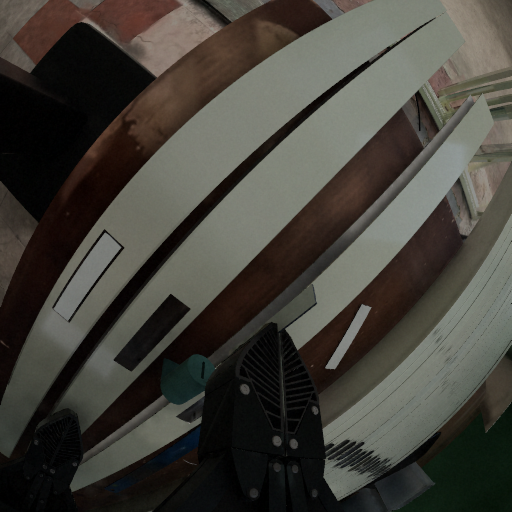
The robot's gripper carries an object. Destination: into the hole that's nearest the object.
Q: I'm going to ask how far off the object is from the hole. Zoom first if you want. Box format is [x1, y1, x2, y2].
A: [170, 300, 270, 400]
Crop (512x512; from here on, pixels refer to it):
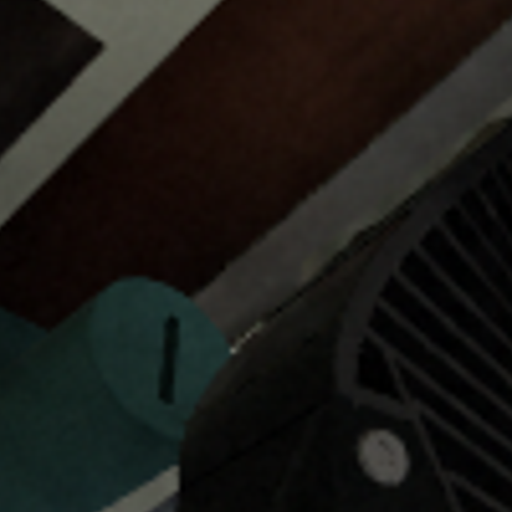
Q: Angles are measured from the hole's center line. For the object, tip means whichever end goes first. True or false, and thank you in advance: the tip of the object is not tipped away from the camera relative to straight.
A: False
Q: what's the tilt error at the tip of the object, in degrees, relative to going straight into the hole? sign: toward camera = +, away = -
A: -11.8°
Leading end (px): (299, 307)
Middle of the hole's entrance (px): (169, 357)
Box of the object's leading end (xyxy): [290, 262, 308, 355]
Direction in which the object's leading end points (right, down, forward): [-0.61, 0.65, 0.45]
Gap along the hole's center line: 22 mm
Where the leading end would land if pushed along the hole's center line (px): (195, 381)
